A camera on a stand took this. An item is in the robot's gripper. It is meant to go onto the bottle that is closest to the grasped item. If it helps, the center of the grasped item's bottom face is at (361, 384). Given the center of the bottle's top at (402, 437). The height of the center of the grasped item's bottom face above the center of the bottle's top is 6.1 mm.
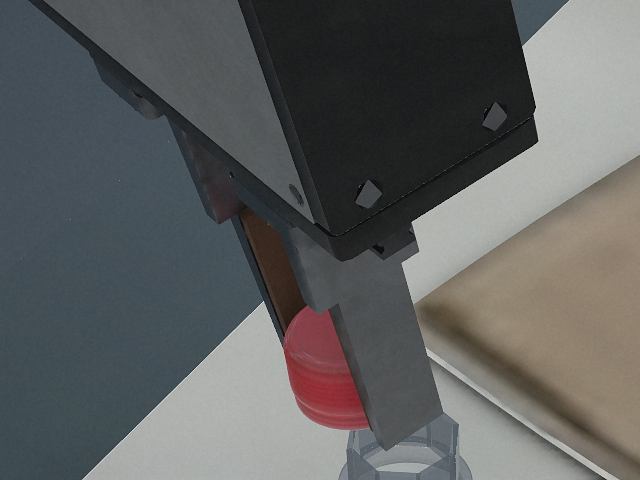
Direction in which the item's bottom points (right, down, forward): [0.18, 0.79, 0.58]
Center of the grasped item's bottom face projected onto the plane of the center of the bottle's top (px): (362, 403)
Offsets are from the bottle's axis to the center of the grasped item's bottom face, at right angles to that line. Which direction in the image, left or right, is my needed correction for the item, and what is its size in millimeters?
Right, 8.9 mm
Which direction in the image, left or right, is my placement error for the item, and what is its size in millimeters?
Left, 8.9 mm
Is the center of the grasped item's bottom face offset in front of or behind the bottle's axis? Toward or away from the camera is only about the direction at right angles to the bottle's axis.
Behind
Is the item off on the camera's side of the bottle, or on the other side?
the other side
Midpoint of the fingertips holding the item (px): (360, 380)
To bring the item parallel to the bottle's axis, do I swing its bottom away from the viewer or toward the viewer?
Away
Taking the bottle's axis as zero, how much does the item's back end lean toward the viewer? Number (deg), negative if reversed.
-2
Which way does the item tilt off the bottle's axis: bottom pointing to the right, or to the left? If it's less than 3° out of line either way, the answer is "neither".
Right
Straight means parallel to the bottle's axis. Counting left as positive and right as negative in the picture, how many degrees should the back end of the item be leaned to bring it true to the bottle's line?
-7°
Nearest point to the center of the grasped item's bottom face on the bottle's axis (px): (401, 418)
